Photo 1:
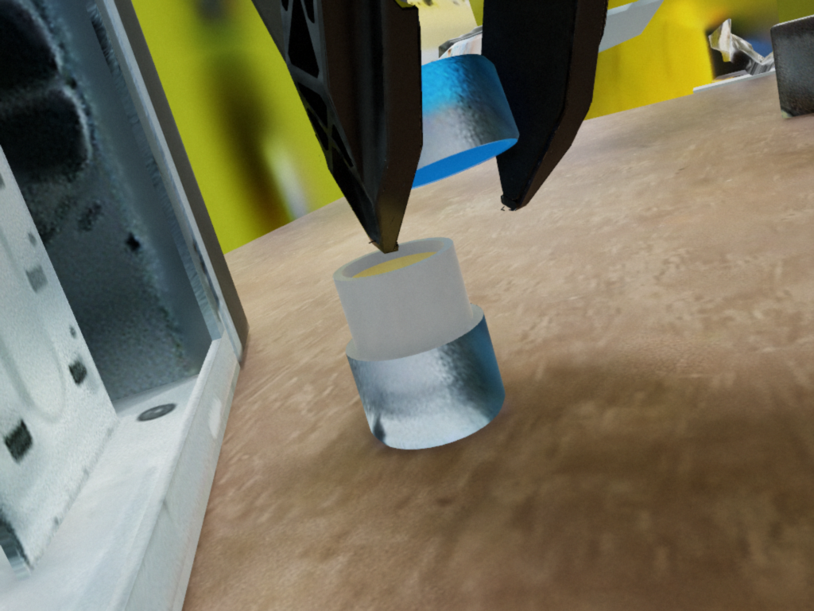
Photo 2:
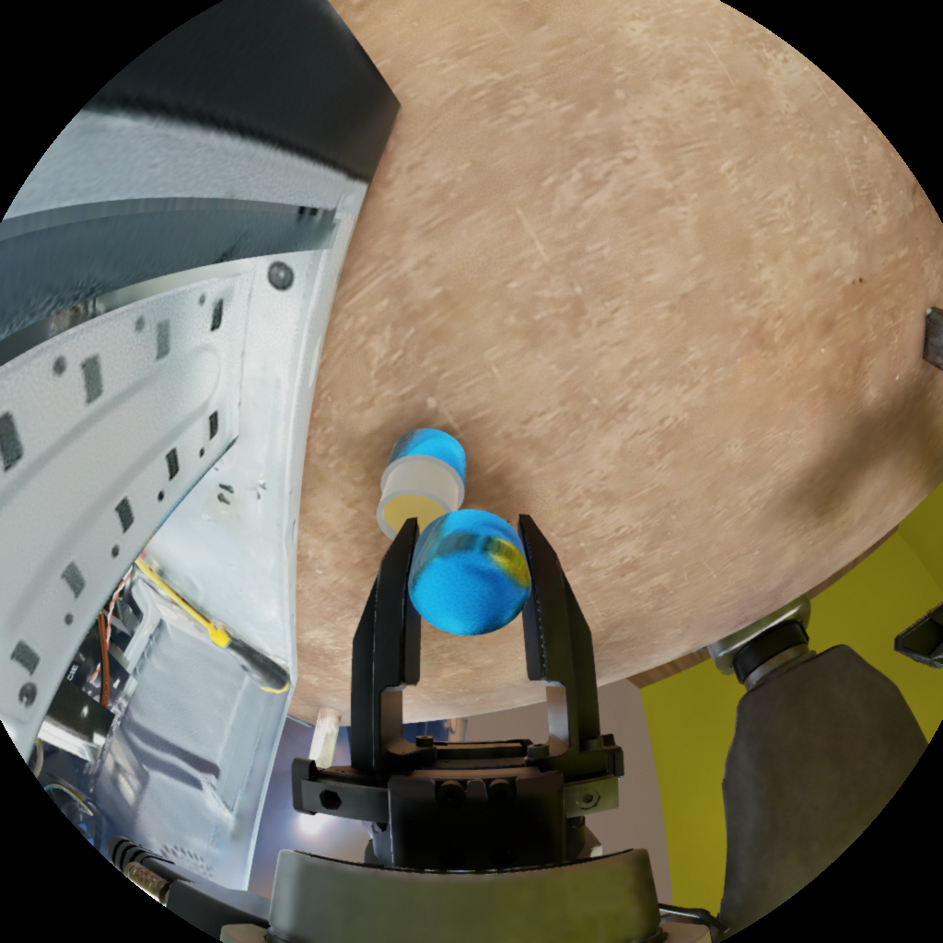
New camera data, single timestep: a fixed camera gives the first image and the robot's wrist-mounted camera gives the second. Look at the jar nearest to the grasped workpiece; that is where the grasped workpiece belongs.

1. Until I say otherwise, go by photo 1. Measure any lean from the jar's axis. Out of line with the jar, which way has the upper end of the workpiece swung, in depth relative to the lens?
Away from the lens
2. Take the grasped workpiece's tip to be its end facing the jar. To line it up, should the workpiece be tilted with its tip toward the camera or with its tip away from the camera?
Tilt it 15° with its tip away from the camera.
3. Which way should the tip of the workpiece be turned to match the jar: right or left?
Left
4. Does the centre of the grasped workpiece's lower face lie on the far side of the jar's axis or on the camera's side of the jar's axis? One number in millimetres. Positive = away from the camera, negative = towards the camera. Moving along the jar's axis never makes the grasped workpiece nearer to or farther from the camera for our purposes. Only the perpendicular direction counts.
8
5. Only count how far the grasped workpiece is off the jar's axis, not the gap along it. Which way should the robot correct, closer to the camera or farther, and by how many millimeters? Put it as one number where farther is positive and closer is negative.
-8 mm
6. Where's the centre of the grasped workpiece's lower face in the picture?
x=448, y=167
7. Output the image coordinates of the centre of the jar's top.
x=392, y=258
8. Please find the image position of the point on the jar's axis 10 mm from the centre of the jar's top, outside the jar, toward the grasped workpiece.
x=379, y=213
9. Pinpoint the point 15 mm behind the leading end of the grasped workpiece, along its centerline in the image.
x=425, y=102
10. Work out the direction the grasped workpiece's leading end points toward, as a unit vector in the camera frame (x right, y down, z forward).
[0.34, 0.94, 0.02]
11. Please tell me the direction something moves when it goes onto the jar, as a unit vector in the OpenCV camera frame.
[0.27, 0.92, 0.27]
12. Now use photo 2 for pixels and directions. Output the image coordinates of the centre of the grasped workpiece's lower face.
x=469, y=556
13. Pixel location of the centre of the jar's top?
x=415, y=521
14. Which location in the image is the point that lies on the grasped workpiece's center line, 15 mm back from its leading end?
x=469, y=586
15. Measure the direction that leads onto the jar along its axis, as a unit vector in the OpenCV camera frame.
[0.03, -0.56, 0.82]
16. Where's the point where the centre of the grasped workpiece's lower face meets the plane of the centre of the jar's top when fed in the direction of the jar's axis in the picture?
x=470, y=525
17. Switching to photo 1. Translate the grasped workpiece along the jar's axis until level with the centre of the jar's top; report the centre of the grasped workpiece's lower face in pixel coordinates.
x=465, y=229
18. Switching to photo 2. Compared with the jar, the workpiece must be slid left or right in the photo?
Left
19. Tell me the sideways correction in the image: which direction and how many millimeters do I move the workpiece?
Left, 19 mm
